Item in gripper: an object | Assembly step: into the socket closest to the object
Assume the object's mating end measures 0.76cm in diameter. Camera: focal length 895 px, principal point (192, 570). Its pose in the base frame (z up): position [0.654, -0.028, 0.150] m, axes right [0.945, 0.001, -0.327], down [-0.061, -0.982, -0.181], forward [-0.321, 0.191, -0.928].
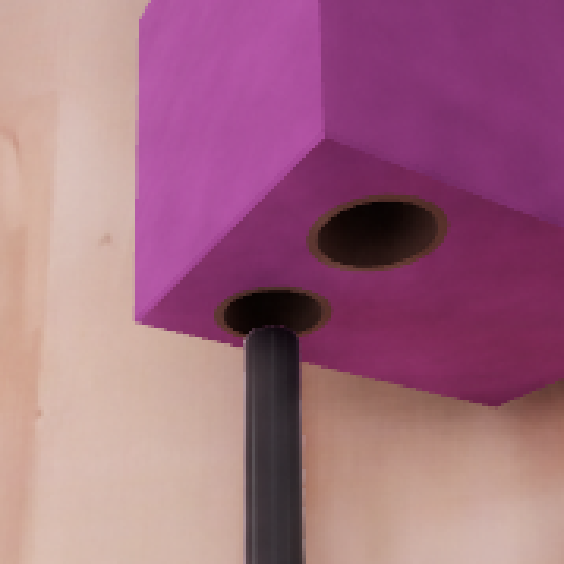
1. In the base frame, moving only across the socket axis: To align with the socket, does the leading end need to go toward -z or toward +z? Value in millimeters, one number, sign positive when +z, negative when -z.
-3

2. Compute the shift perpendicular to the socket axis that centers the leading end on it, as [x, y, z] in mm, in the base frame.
[-0.6, 0.0, -3.1]

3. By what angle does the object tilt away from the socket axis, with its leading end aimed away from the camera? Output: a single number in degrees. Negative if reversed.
-2

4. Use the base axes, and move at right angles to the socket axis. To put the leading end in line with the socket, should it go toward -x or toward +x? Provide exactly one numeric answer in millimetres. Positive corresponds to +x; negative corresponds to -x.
-1

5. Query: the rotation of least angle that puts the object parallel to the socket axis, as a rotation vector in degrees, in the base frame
[-2, 0, 1]

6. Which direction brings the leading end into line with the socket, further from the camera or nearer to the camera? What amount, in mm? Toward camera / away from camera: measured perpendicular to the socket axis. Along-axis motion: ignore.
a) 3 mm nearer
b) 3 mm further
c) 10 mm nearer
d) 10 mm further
b

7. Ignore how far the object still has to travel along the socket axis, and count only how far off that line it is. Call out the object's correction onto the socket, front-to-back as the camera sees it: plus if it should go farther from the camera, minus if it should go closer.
+3 mm
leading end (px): (271, 328)
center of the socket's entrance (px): (272, 315)
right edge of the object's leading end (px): (299, 327)
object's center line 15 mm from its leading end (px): (272, 443)
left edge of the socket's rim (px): (222, 317)
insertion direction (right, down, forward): [0.00, -0.98, 0.19]
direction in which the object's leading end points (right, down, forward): [0.00, -0.99, 0.16]
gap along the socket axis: 3 mm
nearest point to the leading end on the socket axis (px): (273, 340)
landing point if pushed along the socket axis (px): (271, 303)
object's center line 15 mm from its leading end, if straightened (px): (273, 442)
